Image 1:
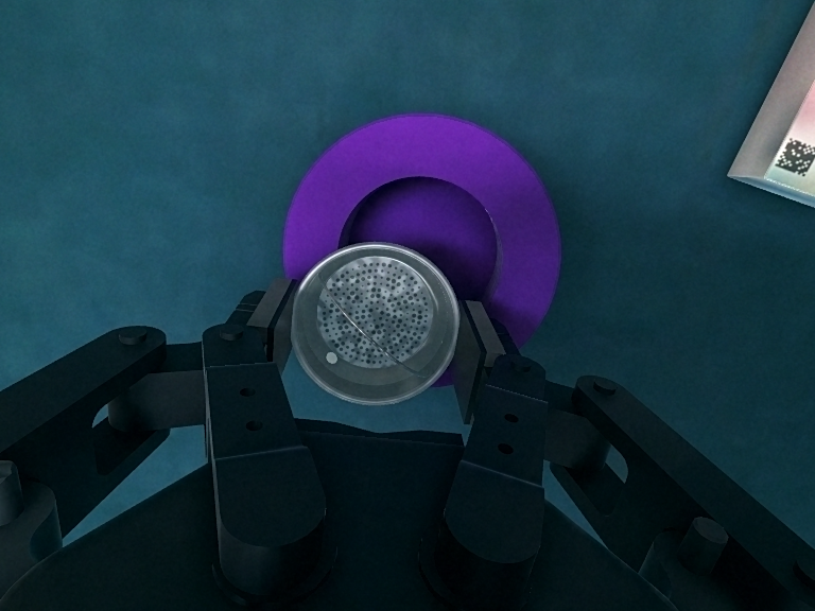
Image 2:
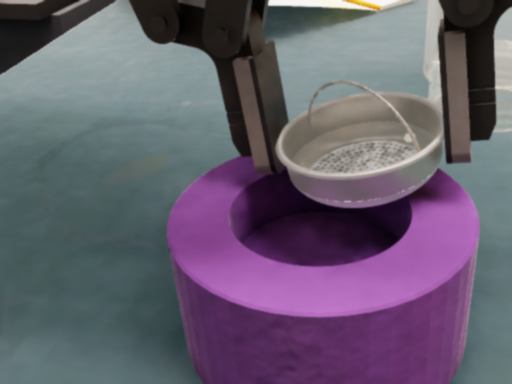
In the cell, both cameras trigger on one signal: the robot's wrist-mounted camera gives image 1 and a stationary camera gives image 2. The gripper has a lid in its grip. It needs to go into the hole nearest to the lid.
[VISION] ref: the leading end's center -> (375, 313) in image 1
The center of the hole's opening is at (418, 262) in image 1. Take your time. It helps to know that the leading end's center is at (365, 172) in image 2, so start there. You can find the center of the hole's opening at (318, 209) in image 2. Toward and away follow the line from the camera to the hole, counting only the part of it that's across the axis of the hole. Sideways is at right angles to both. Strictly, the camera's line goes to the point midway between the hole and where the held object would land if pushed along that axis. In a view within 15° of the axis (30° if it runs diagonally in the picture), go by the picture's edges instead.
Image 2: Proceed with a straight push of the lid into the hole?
Not yet. Swing the lid's back end 9° to the right, pivoting on its leading end. Move the lid 14.3 mm to the left and 16.9 mm nearer to the camera. Then push it straight in.
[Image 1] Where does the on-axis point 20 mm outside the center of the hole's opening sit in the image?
(415, 275)
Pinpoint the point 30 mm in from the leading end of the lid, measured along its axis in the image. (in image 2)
(351, 84)
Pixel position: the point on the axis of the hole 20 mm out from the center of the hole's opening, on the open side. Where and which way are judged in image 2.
(316, 149)
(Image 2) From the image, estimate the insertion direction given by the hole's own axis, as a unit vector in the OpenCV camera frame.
[0.08, 0.85, 0.52]
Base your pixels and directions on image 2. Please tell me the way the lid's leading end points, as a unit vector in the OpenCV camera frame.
[0.23, 0.83, 0.52]
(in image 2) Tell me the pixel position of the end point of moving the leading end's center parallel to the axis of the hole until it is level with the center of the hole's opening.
(365, 180)
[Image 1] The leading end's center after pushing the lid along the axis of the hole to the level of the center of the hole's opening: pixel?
(376, 311)
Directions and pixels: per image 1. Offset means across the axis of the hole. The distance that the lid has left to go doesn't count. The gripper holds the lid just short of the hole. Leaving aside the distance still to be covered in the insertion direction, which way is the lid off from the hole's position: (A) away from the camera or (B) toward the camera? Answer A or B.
A
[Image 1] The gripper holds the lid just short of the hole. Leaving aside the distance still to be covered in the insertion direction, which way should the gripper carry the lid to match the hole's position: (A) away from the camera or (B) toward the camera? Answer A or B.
B
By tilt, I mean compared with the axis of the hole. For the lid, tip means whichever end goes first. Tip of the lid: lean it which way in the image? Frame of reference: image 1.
Right
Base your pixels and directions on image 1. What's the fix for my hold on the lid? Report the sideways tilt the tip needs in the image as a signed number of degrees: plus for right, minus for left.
7°
